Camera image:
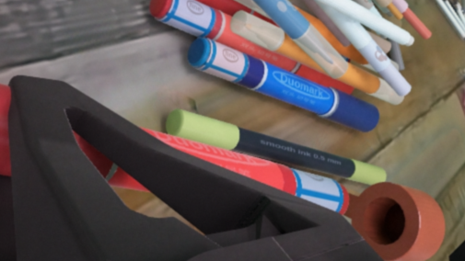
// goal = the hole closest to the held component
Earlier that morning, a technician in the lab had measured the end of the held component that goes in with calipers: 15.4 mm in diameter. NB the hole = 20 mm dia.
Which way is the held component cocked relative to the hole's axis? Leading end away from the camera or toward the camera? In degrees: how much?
Toward, 0.3 degrees
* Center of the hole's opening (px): (383, 220)
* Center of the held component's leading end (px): (335, 200)
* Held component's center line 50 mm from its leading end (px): (243, 180)
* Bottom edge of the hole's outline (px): (380, 244)
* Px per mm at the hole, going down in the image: 2.4
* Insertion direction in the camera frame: [0.71, 0.24, 0.66]
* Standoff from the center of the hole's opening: 36.0 mm
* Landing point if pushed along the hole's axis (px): (385, 210)
